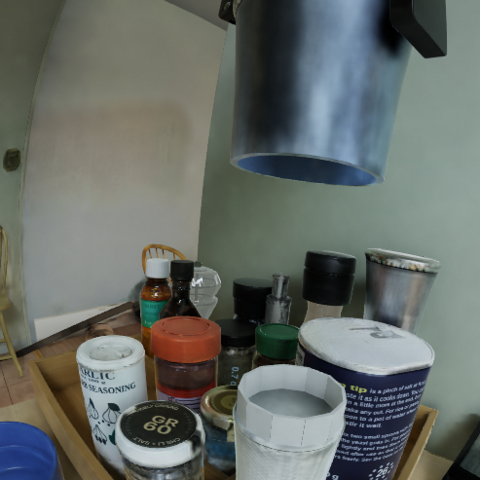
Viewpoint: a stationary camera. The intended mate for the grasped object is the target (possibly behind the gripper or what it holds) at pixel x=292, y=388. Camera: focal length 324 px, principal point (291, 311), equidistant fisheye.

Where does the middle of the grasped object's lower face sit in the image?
(306, 171)

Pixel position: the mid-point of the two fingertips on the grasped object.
(322, 79)

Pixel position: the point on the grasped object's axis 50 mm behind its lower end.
(323, 39)

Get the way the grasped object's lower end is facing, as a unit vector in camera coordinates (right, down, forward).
[-0.12, 0.96, 0.26]

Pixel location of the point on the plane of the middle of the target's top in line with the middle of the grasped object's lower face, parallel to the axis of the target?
(279, 401)

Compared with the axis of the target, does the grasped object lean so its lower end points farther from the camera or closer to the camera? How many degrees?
Closer, 1 degree

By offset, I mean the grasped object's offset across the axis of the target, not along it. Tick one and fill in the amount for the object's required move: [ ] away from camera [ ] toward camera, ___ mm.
Away from camera, 11 mm

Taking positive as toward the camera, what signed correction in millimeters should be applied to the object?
-11 mm

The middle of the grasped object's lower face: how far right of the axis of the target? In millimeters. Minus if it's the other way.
-5

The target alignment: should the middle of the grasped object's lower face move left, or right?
Right

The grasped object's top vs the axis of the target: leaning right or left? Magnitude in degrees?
0 degrees
